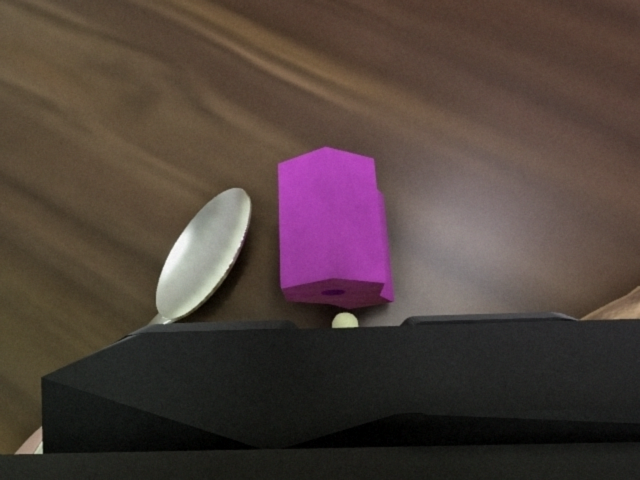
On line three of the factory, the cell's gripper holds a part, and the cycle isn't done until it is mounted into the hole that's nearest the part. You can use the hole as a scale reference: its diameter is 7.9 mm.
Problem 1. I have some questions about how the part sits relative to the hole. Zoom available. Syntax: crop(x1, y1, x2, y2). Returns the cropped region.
crop(290, 240, 390, 340)
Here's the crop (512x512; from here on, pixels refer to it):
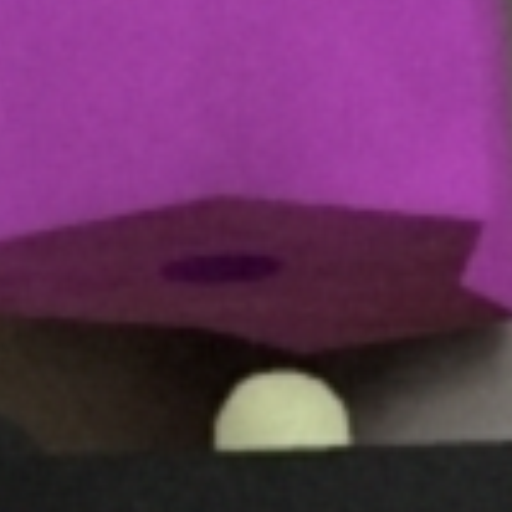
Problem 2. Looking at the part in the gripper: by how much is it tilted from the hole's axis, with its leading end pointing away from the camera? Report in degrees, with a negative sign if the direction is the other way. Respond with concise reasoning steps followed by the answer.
If it were straight, the part would be seen about 80° from end-on
It's seen about 59° from end-on
Its tail end leans 80 - 59 = 21° nearer to the camera, so its leading end points further from the camera
=> 21
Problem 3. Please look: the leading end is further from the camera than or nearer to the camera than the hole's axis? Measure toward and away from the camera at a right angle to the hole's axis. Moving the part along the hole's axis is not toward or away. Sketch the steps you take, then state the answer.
Leading end at (280, 390), hole at (221, 269)
Gap along the axis ≈ 9.2 mm
Pushed straight in, it lands at (270, 231)
Its miss has a component of 34.7 px nearer to the camera
Scale that way ≈ 3.98 px/mm
Offset = 34.7 / 3.98 = 8.7 mm
=> Nearer
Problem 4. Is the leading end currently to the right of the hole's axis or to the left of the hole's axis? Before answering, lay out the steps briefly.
Leading end at (280, 390), hole at (221, 269)
Gap along the axis ≈ 9.2 mm
Pushed straight in, it lands at (270, 231)
Its miss has a component of 51.2 px to the right
Scale that way ≈ 16.89 px/mm
Offset = 51.2 / 16.89 = 3.0 mm
=> Right
